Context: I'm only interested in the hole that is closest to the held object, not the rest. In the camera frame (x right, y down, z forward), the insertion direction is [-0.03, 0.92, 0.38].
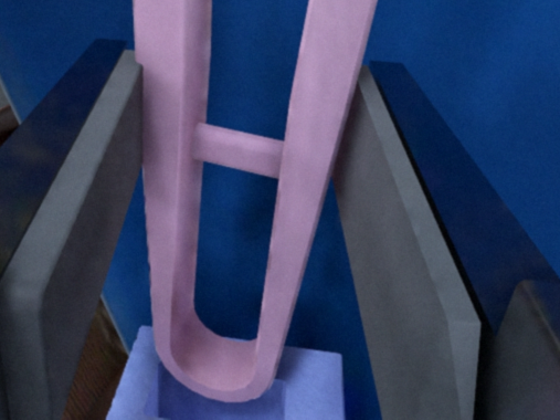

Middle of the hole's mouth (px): [216, 396]
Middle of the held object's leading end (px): [217, 374]
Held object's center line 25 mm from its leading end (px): [228, 259]
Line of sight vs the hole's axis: 41 degrees
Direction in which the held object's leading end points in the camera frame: [-0.06, 0.88, 0.46]
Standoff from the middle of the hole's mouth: 2.8 mm
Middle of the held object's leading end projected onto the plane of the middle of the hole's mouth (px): [217, 386]
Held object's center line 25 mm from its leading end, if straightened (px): [223, 248]
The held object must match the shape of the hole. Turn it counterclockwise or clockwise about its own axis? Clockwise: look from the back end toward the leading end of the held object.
Counterclockwise
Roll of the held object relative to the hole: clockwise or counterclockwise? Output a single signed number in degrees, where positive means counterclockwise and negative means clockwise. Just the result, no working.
-9
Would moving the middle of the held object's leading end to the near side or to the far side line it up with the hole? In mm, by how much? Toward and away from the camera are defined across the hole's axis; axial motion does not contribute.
2.0 mm to the near side
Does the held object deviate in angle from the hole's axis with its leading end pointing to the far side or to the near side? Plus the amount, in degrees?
5 degrees to the far side
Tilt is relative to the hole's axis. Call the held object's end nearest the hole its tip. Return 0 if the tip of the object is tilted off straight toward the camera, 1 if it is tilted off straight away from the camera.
1
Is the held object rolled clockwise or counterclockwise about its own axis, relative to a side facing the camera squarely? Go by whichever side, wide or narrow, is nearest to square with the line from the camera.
Clockwise
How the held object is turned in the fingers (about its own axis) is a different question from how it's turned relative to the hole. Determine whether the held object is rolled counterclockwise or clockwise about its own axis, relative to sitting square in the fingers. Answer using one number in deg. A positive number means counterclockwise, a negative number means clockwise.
-15
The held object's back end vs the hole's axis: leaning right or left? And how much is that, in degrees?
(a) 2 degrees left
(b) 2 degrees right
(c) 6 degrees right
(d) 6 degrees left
b
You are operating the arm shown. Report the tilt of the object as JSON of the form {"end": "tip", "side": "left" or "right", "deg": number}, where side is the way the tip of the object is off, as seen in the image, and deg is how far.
{"end": "tip", "side": "left", "deg": 2}
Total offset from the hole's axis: 2.0 mm
